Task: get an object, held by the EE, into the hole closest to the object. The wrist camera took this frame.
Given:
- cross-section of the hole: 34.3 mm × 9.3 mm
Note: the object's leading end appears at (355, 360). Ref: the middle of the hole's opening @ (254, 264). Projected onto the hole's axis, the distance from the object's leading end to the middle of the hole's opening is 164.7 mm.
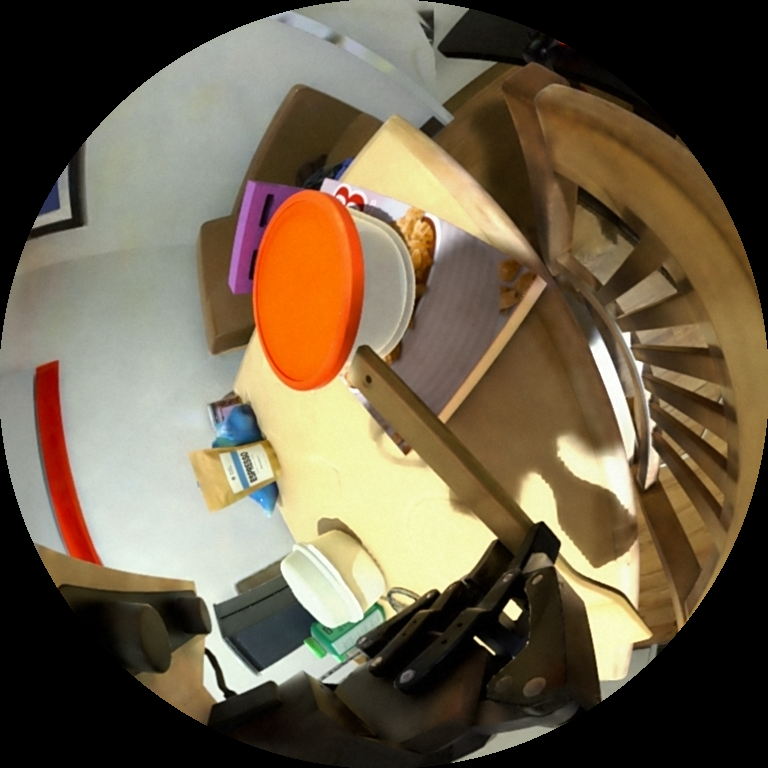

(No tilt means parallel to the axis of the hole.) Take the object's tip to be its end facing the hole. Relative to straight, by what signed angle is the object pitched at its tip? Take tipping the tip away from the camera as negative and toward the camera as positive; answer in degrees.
+2°

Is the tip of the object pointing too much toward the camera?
Yes

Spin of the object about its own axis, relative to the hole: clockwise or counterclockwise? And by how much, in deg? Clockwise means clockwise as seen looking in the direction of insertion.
3° counterclockwise

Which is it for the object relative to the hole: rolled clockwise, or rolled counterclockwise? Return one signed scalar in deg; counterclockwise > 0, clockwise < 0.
3

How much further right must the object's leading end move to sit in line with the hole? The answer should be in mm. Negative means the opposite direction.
-15.7

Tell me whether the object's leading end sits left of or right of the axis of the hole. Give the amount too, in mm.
15.7 mm right

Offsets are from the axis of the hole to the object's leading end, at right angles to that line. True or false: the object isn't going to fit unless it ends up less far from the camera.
True

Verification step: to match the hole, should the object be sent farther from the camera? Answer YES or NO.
NO

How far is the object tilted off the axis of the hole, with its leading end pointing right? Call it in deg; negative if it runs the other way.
-1

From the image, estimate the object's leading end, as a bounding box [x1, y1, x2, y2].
[346, 342, 365, 376]

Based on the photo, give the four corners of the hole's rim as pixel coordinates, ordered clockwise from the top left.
(253, 249), (262, 249), (256, 279), (248, 279)

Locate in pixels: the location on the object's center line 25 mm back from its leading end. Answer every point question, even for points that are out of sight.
(379, 386)

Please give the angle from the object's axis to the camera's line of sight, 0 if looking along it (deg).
61

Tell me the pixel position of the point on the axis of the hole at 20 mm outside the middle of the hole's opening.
(260, 272)

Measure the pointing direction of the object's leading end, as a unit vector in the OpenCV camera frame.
[-0.63, -0.69, 0.36]

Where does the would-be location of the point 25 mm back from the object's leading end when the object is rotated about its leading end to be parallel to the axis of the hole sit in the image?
(378, 387)

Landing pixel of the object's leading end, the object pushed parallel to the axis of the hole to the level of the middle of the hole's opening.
(269, 258)
